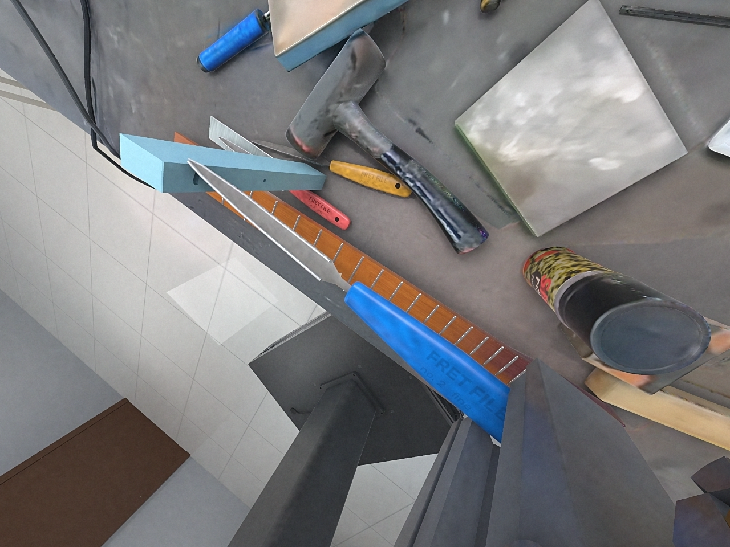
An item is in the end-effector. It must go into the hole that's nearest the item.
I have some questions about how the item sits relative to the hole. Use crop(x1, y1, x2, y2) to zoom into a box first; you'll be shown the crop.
crop(150, 100, 250, 200)
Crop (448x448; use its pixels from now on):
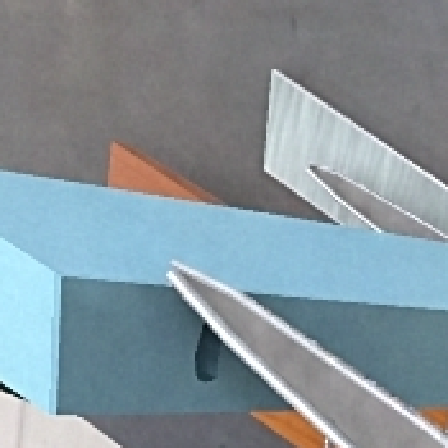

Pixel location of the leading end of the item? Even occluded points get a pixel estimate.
(174, 271)

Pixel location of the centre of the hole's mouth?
(207, 349)

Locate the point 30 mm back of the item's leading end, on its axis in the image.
(334, 401)

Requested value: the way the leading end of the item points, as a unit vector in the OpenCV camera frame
[-0.76, -0.59, 0.26]

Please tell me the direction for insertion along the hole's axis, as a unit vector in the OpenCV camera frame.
[-0.84, -0.53, 0.12]

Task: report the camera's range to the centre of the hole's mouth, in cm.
16.6 cm

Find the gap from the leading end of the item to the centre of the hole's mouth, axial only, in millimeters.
0.9 mm

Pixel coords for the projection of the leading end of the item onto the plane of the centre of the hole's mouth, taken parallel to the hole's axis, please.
(168, 267)

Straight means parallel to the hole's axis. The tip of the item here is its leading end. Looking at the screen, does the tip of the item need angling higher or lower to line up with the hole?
Lower

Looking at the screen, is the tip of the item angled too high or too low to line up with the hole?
Too high

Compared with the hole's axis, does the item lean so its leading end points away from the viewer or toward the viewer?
away

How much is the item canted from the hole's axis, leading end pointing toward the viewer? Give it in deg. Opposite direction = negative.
-8

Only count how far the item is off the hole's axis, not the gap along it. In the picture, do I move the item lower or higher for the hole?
Move it lower in the picture.

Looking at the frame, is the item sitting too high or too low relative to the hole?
Too high

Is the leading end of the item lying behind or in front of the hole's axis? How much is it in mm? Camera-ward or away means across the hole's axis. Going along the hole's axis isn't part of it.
in front, 9.4 mm

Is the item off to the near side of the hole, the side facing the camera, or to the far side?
near
